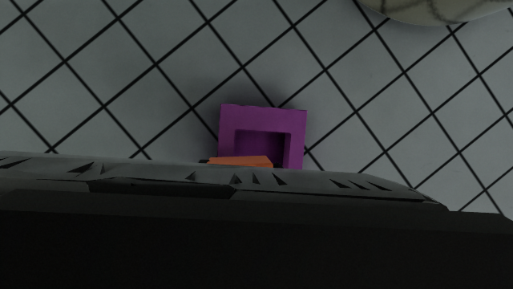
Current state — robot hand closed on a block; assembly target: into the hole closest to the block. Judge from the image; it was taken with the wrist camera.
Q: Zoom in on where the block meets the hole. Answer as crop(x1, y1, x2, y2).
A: crop(130, 80, 330, 280)
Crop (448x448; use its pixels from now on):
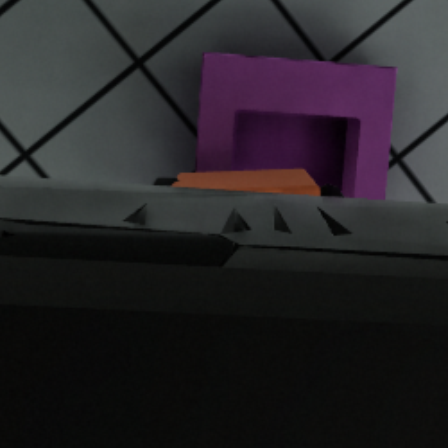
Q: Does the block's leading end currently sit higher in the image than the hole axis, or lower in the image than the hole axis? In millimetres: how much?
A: Lower, 13.6 mm
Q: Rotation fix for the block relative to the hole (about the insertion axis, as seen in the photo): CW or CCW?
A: CW
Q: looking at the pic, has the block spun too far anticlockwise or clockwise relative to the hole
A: anticlockwise
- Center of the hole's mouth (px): (293, 175)
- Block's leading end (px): (243, 232)
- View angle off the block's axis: 12 degrees
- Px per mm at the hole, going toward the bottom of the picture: 3.5
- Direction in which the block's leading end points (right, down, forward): [-0.07, -0.09, 0.99]
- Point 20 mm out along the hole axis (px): (302, 187)
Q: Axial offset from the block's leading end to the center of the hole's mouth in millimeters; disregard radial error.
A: Hard to tell when looking along the axis: probably 0 to 20 mm. A look from the side would help.
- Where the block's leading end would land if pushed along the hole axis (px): (242, 223)
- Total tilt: 2 degrees
